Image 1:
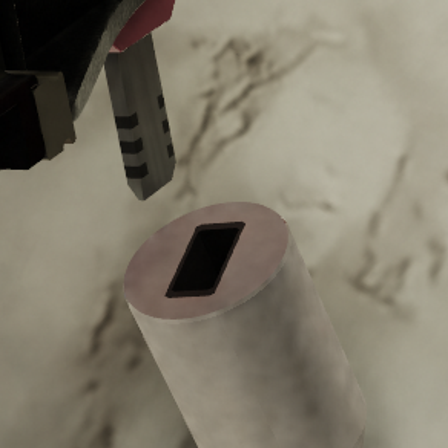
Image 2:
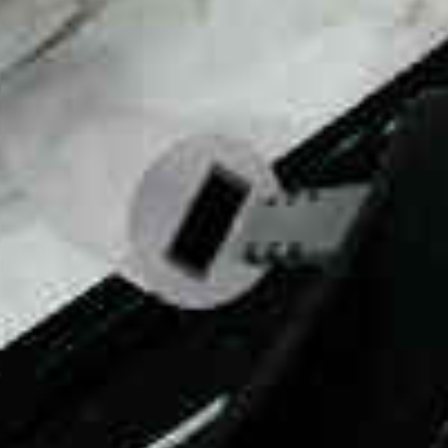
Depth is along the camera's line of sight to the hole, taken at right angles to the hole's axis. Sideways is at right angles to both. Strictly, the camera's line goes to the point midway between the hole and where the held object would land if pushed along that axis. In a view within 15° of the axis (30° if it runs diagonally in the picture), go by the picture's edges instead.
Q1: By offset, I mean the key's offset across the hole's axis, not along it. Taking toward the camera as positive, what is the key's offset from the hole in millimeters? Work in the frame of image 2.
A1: 3.0 mm
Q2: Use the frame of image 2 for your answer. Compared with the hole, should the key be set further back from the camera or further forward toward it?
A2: Further back
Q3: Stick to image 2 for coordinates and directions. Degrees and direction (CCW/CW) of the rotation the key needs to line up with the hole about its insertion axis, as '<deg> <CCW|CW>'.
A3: 8 CCW
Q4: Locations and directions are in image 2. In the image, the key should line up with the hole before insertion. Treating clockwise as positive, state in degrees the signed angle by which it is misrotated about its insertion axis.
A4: +8°
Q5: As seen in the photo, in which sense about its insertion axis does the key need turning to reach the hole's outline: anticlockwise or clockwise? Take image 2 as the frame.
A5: anticlockwise
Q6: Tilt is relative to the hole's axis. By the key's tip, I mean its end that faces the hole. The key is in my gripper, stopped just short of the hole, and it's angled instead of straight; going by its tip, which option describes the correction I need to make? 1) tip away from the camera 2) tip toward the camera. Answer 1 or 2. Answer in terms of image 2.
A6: 1
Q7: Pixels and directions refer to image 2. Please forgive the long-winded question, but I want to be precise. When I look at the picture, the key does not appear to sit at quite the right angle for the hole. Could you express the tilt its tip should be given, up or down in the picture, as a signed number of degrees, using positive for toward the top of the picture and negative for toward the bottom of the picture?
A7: +17°
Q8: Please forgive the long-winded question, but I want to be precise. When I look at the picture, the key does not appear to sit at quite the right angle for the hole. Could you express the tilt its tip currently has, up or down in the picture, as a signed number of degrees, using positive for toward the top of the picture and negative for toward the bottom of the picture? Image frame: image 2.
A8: -17°
